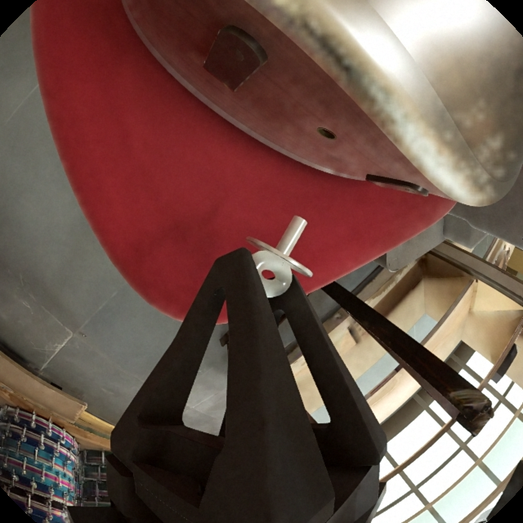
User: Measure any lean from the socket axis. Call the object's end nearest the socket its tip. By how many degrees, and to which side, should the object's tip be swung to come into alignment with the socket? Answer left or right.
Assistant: 3 degrees, left

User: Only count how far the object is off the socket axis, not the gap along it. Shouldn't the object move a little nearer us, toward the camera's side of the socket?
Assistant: Yes

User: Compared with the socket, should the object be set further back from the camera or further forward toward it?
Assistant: Further forward

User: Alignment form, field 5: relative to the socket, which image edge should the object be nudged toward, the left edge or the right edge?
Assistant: Left edge

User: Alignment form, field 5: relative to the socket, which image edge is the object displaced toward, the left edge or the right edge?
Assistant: Right edge

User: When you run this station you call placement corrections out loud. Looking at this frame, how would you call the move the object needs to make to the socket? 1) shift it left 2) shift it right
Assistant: 1

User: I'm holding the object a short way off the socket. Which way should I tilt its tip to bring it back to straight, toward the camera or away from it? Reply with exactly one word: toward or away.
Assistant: toward

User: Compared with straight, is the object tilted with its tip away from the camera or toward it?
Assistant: It's tilted with its tip away from the camera.

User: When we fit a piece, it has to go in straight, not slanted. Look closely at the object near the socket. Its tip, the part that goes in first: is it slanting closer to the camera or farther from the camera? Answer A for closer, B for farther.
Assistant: B
